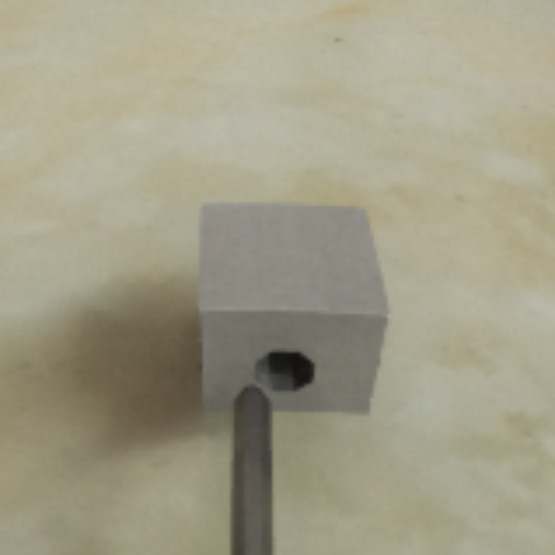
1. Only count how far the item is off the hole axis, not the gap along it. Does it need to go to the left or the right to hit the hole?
right

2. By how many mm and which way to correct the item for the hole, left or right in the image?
5 mm right

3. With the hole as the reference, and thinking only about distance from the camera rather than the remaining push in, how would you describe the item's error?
Closer to the camera than the target

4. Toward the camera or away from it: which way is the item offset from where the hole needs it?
Toward
